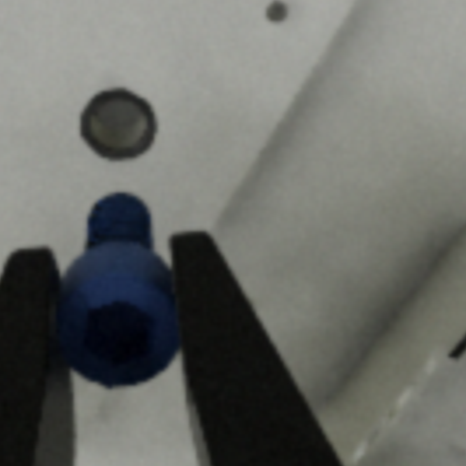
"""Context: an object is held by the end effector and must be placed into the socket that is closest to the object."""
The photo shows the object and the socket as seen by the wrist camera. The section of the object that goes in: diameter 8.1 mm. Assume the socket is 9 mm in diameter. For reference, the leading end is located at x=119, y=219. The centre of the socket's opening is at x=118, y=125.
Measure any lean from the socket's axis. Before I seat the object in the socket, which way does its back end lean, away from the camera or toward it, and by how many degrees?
Toward the camera, by 5 degrees.
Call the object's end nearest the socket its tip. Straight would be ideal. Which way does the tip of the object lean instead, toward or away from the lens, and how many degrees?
Away from the lens, 5°
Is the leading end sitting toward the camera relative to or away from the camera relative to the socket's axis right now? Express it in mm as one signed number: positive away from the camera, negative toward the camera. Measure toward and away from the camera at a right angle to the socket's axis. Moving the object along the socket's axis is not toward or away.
0
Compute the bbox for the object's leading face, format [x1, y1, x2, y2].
[88, 190, 151, 248]
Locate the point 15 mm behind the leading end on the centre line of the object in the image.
x=119, y=272
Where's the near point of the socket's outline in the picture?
x=118, y=99
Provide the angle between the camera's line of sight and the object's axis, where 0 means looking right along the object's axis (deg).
23 deg
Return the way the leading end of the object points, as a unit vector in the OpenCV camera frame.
[0.00, -0.34, 0.94]
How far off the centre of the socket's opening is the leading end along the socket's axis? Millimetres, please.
32 mm
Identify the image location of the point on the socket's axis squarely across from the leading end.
x=117, y=216
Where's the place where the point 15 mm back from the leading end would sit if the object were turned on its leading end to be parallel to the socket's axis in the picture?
x=119, y=282
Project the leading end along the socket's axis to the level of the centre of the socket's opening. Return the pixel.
x=119, y=128
